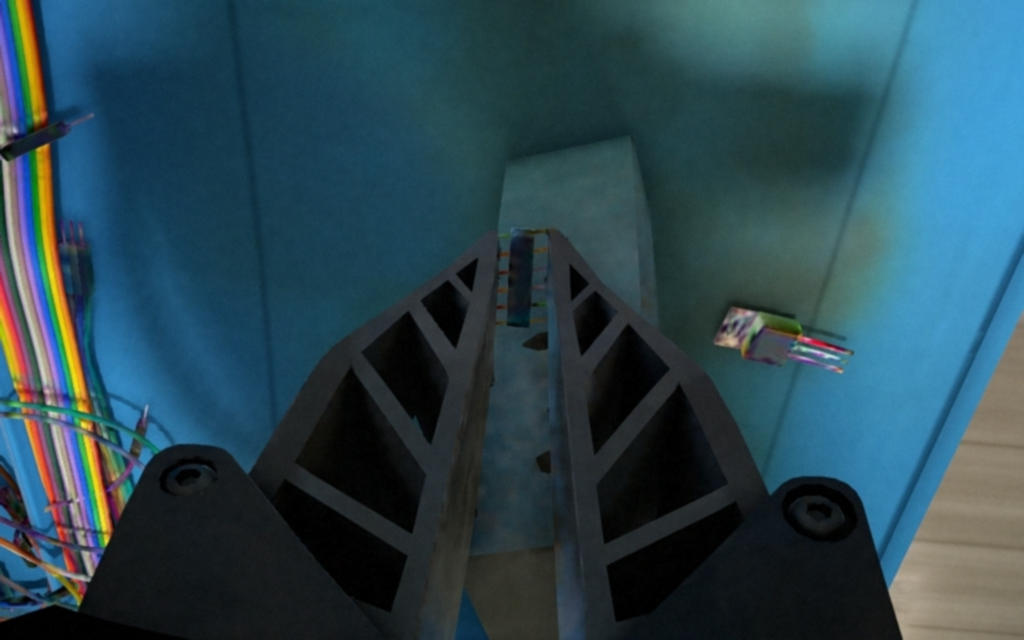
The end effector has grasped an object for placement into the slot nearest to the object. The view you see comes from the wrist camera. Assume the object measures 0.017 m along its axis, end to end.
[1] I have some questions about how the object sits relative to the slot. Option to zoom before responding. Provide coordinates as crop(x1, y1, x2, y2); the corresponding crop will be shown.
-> crop(420, 180, 620, 380)
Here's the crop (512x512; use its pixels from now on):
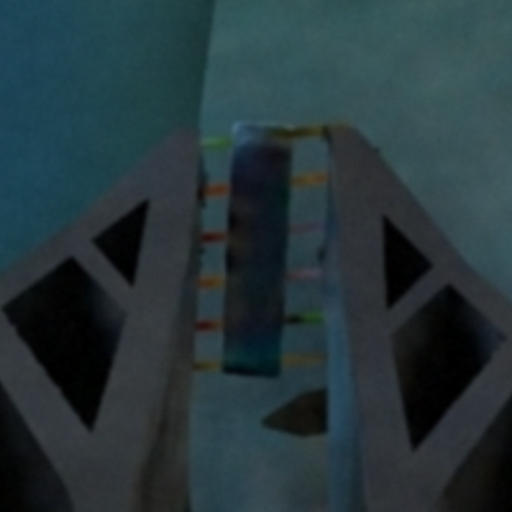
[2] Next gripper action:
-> Swing the object's tail end 17° left and 4° away from the camera, pivoting on its leading end. Shift the object 4.0 mm right and 1.4 mm toward the camera. Then guide it straight in.
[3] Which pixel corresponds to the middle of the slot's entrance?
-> [345, 407]
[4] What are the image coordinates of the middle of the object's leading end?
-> [260, 375]
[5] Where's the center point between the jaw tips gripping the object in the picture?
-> [267, 249]
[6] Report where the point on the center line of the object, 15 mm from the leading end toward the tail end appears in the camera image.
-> [275, 157]
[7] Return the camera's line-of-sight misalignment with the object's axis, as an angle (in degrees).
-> 51°
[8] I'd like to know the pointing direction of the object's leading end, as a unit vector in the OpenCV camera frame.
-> [-0.04, 0.78, 0.62]
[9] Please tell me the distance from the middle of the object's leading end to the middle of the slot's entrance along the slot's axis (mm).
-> 3.0 mm
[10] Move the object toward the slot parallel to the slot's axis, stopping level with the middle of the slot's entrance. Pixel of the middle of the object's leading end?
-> [274, 414]
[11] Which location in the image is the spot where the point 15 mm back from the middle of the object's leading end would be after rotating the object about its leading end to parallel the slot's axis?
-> [188, 163]
